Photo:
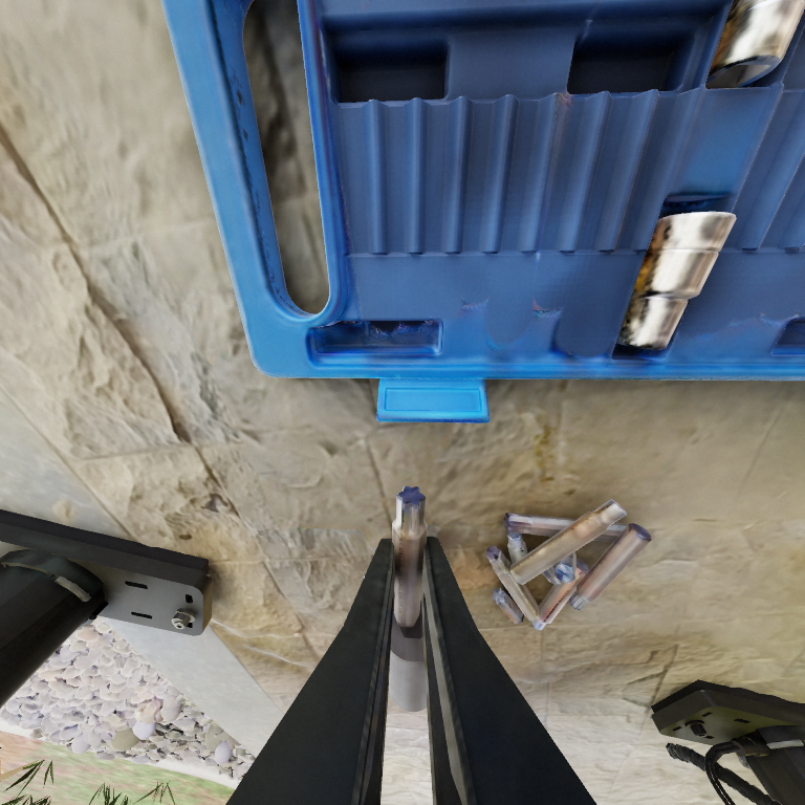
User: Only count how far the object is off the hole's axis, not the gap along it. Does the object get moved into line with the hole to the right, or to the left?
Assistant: right

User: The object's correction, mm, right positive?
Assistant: 2.9 mm

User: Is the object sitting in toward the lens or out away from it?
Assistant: out

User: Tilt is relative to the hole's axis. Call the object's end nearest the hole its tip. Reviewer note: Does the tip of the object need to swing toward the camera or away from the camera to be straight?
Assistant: The tip needs to swing 6° toward the camera.

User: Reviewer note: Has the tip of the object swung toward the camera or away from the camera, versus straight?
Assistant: The tip has swung 6° away from the camera.
